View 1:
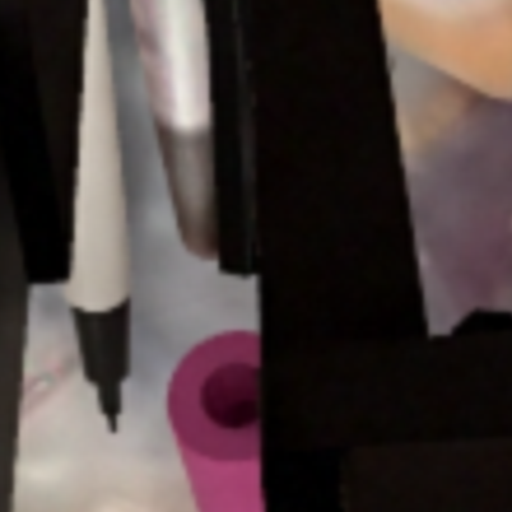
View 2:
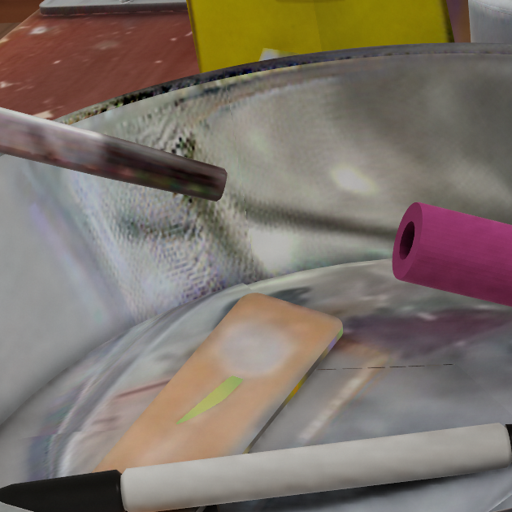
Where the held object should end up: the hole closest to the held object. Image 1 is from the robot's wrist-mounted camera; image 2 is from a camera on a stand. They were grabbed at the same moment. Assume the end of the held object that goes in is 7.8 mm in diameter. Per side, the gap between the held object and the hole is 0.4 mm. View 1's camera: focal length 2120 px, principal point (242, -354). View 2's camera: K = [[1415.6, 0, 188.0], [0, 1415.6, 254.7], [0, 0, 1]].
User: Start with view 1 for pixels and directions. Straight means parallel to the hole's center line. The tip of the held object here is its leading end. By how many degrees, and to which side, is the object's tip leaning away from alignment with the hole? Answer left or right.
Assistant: 3 degrees, left
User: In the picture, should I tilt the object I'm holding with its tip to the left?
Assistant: No
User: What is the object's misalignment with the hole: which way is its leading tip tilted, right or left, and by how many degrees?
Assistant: Left, 3 degrees
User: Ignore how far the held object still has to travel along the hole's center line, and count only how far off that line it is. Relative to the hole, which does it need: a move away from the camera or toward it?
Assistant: away
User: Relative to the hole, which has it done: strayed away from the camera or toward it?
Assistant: toward
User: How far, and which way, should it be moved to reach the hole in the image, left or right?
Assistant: 2.2 mm left
